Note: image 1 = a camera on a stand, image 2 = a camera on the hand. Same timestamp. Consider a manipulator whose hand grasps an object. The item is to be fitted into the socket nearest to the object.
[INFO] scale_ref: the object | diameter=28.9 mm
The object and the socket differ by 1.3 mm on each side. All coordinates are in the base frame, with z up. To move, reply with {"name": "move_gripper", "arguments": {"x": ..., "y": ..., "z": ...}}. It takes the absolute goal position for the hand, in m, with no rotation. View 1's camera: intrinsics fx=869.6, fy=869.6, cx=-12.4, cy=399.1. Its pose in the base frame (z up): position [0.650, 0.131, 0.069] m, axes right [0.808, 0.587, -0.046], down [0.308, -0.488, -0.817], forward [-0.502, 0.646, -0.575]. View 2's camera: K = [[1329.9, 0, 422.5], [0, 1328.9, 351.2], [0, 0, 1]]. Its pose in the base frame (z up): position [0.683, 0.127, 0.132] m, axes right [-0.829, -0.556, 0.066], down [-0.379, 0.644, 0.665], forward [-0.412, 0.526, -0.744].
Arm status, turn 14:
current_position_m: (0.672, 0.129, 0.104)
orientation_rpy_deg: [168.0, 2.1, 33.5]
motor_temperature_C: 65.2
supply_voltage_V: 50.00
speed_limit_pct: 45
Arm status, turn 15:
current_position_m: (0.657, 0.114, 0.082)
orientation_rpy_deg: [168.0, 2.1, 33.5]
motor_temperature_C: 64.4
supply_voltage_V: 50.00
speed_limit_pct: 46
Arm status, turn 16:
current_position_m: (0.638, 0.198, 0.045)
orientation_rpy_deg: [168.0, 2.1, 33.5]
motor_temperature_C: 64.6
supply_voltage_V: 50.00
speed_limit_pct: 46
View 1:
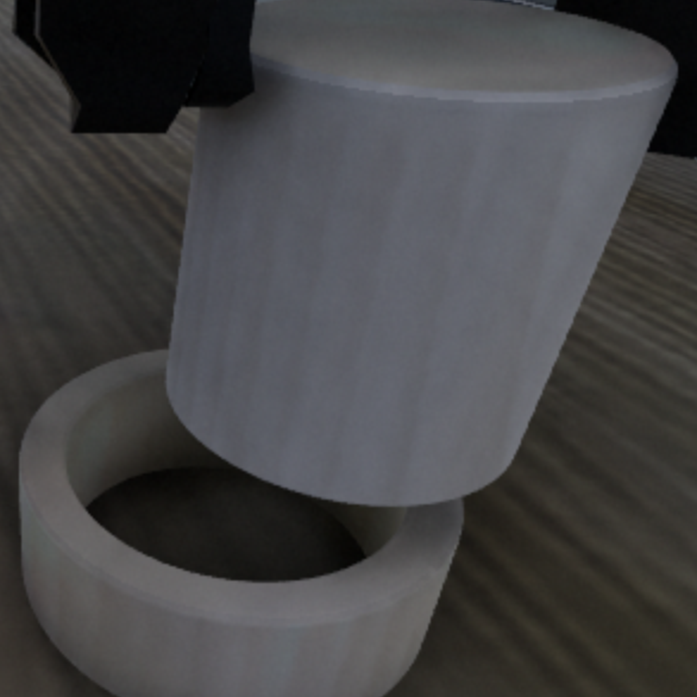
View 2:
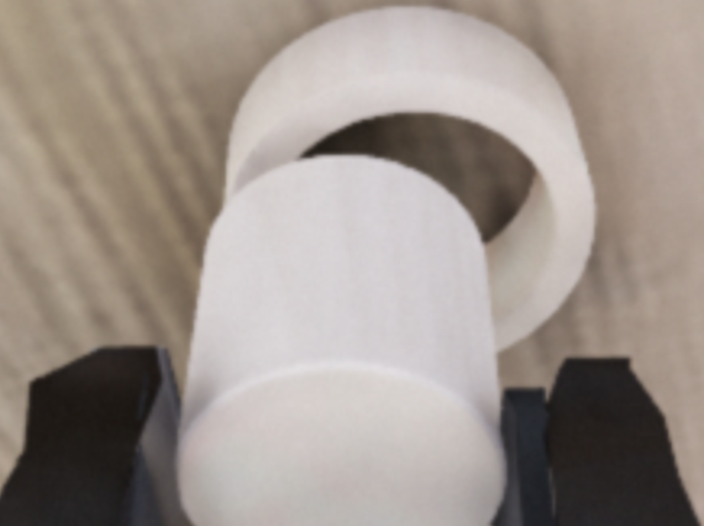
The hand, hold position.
{"name": "move_gripper", "arguments": {"x": 0.638, "y": 0.198, "z": 0.045}}
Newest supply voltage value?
50.00 V
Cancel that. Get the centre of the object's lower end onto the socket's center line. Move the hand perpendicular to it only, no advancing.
{"name": "move_gripper", "arguments": {"x": 0.630, "y": 0.196, "z": 0.045}}
